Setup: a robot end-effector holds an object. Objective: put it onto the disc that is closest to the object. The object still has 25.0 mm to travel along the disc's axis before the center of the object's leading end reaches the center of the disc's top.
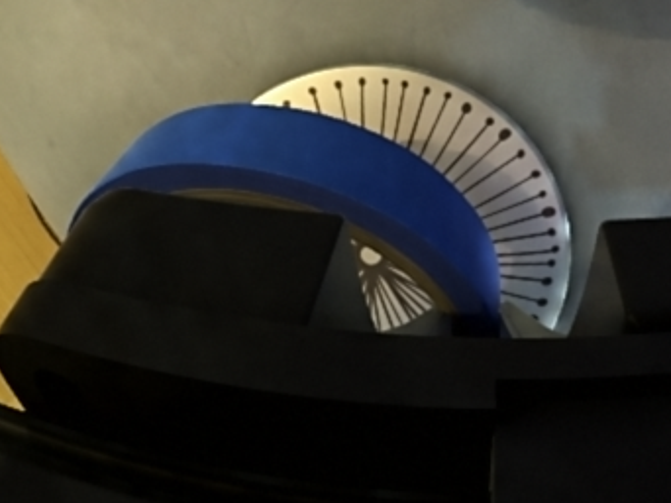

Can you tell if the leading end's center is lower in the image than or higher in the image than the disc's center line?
Lower

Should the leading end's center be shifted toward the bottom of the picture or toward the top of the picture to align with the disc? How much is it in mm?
2 mm up

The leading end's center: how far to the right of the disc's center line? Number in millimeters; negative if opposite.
-16

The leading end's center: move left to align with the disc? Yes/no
No

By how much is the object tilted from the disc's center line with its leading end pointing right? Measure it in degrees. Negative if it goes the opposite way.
3.6

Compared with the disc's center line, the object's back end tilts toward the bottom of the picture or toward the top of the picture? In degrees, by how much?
27.8 degrees down

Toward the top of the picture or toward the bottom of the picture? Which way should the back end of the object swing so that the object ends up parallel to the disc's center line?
Up

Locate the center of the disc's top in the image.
x=371, y=255

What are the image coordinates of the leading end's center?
x=292, y=280

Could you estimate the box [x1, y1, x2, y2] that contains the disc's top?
[179, 63, 569, 430]

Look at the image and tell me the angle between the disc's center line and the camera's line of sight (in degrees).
12.1

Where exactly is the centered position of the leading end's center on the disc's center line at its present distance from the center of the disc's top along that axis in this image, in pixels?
x=361, y=275

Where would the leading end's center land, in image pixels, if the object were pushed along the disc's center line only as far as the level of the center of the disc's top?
x=310, y=260
